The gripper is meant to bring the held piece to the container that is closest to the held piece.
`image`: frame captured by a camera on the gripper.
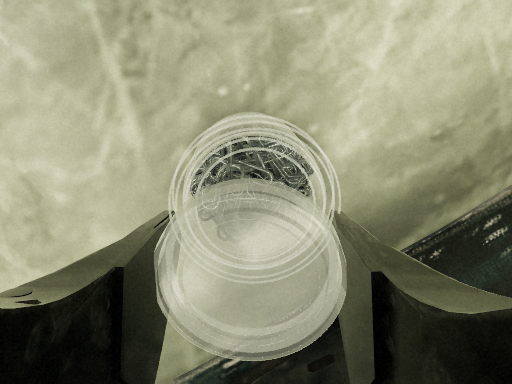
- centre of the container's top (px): (255, 208)
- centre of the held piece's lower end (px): (250, 263)
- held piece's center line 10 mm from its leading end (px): (248, 280)
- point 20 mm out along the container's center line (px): (259, 231)
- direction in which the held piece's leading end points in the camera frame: [0.04, -0.34, 0.94]
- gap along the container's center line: 11.1 mm
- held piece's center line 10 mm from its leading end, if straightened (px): (252, 279)
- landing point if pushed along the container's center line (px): (249, 248)
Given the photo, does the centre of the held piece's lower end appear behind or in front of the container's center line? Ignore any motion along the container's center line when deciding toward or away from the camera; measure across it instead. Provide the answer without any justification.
behind
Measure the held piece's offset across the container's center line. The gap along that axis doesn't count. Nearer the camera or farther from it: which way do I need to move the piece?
Nearer the camera.
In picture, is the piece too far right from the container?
No
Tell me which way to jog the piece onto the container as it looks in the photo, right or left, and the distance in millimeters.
Right, 4.1 millimeters
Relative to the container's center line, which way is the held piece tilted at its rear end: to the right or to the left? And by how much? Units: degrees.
6 degrees left
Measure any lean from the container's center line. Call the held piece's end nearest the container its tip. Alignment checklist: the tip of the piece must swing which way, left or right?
left
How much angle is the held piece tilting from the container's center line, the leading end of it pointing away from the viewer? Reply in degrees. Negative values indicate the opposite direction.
-1
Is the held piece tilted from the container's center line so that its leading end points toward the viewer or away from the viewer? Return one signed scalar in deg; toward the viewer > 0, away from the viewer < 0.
1
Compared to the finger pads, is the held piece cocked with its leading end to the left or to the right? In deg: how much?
0 degrees
